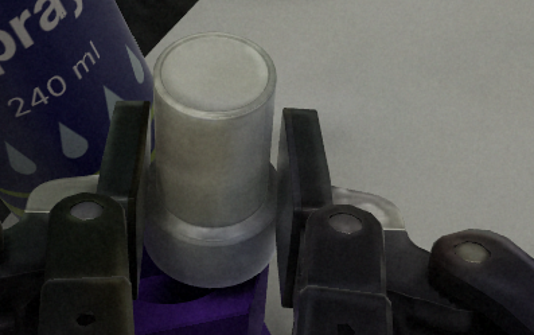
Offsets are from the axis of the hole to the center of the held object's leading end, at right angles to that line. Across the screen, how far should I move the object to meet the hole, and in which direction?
9.3 mm to the left
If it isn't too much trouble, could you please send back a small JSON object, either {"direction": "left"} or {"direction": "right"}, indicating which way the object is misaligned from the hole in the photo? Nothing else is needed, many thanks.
{"direction": "right"}
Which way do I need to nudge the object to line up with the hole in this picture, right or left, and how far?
Left, 9.3 mm
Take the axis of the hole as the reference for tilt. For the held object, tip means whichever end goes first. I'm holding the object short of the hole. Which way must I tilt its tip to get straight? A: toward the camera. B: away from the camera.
A
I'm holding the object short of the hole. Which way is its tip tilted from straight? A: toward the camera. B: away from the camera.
B
